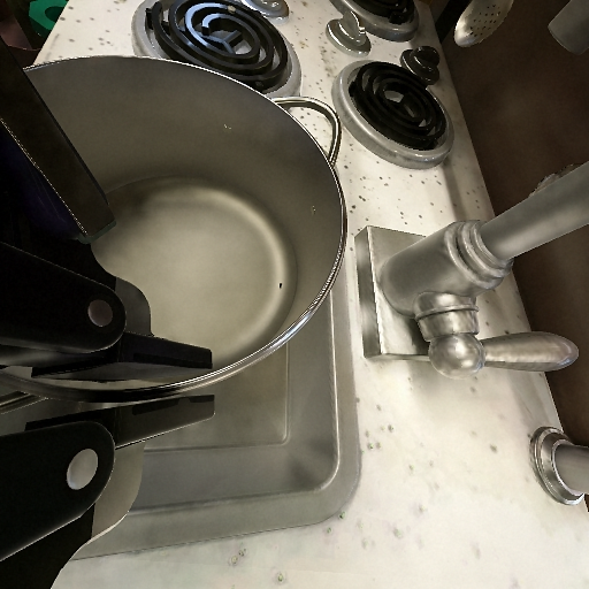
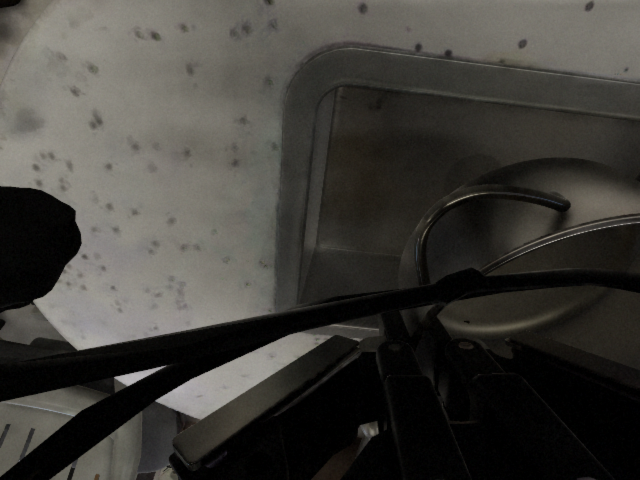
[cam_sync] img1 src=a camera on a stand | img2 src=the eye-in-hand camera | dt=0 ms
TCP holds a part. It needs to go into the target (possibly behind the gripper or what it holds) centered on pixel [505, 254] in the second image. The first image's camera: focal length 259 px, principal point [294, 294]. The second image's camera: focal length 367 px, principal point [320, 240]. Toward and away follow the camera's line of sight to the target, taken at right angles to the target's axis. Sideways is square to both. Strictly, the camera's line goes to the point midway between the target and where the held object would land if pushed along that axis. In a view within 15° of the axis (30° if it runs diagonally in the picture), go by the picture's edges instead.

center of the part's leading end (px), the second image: [509, 256]
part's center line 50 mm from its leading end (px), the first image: [166, 207]
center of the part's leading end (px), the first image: [188, 269]
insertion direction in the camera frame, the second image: [0.04, -0.64, 0.76]
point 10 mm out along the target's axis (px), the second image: [511, 267]
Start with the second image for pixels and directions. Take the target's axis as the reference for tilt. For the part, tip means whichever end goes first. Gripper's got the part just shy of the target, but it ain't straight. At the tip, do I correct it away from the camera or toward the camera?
Toward
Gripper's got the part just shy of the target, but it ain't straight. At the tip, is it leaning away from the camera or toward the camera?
Away
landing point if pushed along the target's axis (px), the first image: [190, 276]
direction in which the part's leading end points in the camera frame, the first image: [-0.21, 0.37, 0.91]
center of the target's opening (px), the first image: [204, 271]
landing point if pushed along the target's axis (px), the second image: [503, 243]
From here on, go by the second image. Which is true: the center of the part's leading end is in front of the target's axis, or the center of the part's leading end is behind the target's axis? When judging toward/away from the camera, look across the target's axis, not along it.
in front
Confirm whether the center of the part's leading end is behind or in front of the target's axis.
in front
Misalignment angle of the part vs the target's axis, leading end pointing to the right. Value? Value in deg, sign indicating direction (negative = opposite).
-4
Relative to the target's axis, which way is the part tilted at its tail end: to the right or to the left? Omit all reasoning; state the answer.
right
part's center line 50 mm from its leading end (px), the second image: [559, 332]
